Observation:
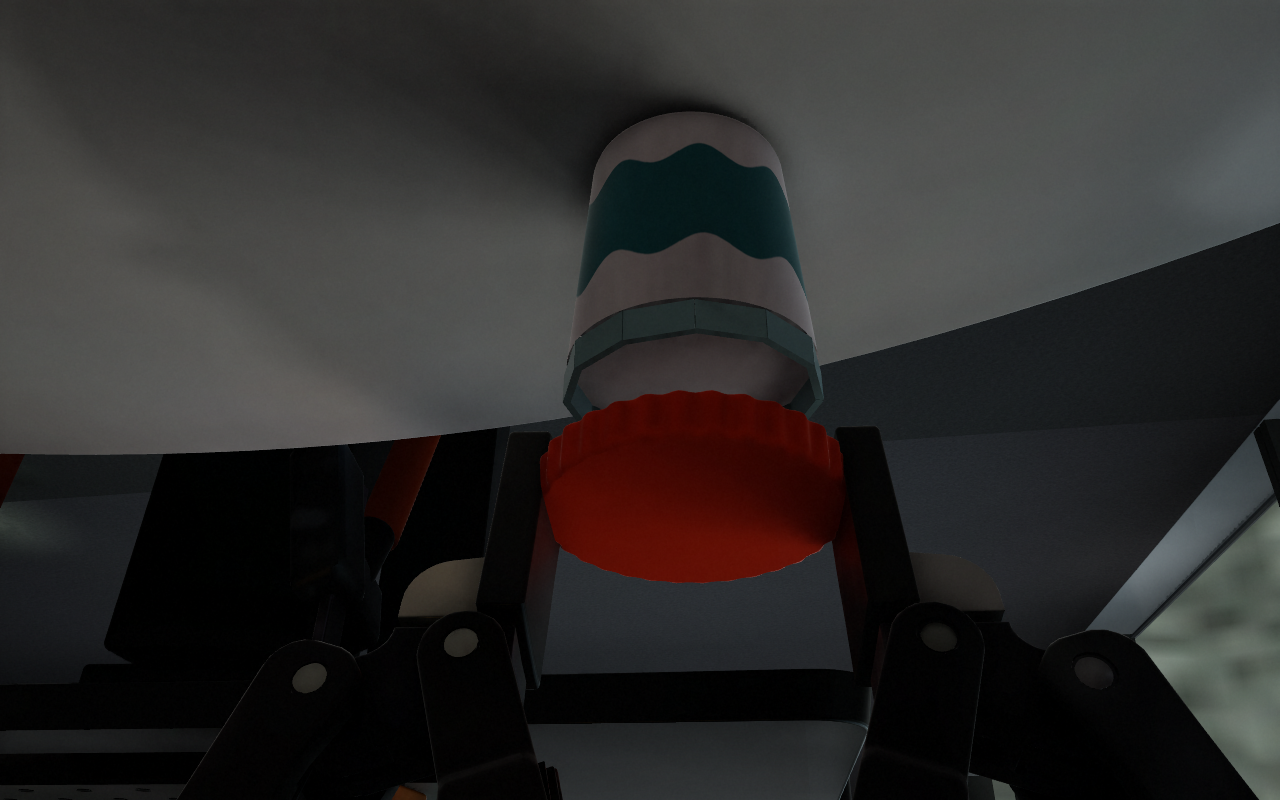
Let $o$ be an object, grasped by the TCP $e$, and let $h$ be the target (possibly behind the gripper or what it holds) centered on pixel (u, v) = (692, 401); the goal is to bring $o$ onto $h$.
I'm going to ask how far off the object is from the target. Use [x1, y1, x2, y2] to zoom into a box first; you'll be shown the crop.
[420, 220, 880, 680]
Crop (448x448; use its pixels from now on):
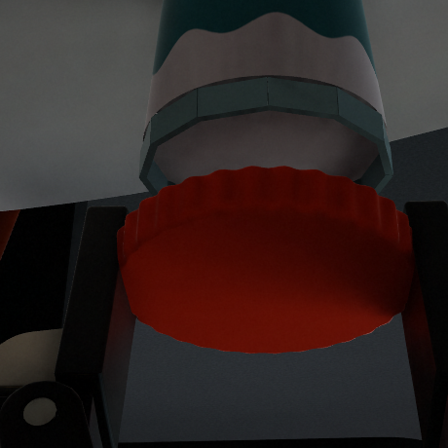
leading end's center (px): (264, 251)
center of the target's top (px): (265, 176)
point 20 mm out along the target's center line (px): (268, 278)
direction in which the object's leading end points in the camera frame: [0.02, -0.81, 0.58]
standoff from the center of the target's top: 14.7 mm
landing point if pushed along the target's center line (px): (262, 177)

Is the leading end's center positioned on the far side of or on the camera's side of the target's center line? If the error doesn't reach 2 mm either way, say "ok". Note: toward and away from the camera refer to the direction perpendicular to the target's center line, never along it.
ok

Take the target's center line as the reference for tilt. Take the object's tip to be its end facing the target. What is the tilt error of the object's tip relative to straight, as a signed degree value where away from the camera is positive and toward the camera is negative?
+5.9°

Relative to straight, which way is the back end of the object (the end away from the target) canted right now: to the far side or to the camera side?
Camera side
